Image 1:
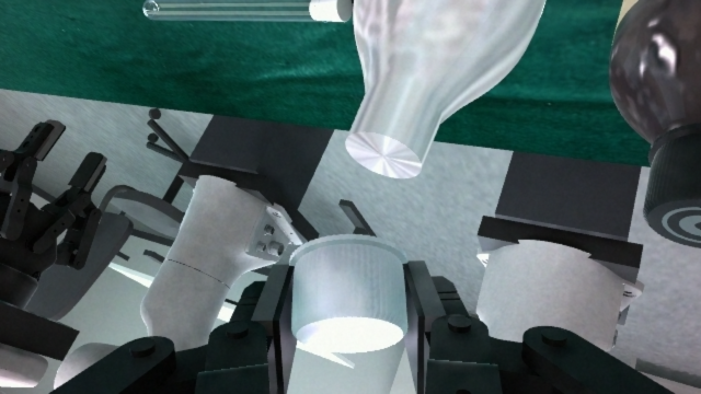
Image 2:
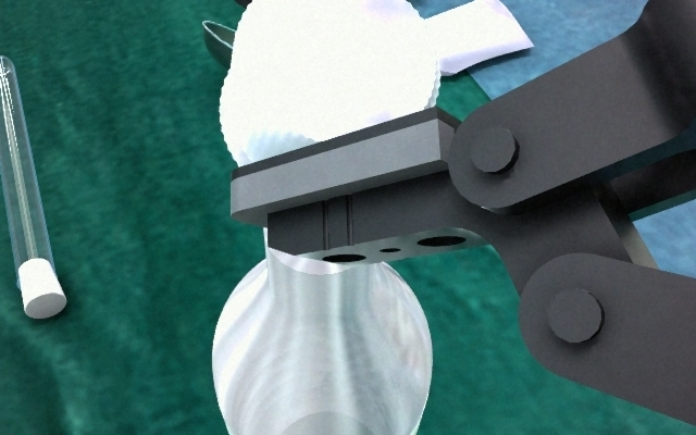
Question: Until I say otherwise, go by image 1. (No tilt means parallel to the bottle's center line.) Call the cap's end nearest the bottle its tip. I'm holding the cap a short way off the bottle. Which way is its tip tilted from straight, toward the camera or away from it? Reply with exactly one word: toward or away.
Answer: away
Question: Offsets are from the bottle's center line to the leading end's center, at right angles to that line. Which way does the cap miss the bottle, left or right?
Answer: right
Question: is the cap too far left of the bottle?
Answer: no
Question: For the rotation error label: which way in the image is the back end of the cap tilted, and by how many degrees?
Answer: Right, 20°
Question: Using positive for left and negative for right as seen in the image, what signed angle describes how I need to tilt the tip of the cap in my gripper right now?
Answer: -20°
